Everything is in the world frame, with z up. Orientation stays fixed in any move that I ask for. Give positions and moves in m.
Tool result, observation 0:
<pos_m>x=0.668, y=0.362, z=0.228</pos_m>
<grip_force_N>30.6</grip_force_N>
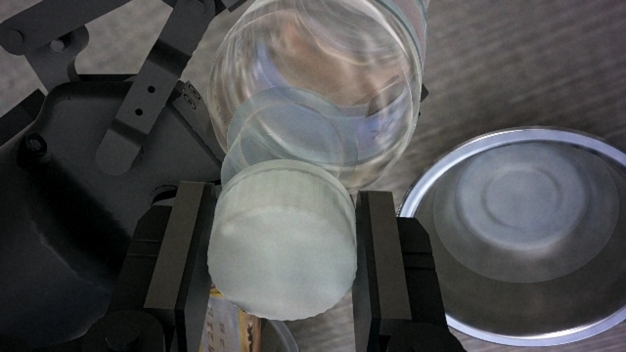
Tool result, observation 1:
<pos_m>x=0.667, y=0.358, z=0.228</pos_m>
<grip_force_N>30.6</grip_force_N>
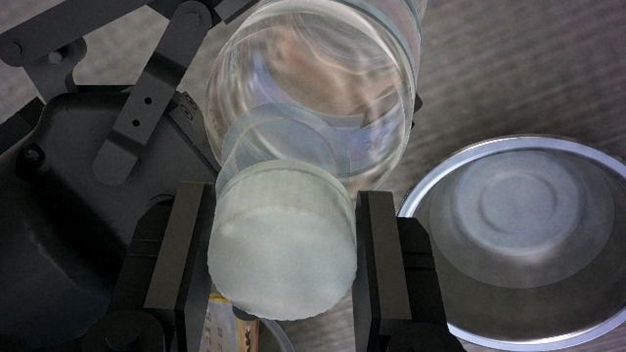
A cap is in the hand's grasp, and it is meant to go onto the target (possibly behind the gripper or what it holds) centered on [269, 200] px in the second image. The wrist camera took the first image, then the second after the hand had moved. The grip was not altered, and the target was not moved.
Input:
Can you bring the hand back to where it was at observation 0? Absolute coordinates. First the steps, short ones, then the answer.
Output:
Now at x=0.667, y=0.358, z=0.228
Move by x=0.001, y=0.004, z=0.000
x: 0.667 + 0.001 = 0.668
y: 0.358 + 0.004 = 0.362
z: 0.228 + 0.000 = 0.228
So: x=0.668, y=0.362, z=0.228
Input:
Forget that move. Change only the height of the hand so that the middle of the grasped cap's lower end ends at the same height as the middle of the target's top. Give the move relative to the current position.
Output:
x=0.000, y=0.000, z=-0.003
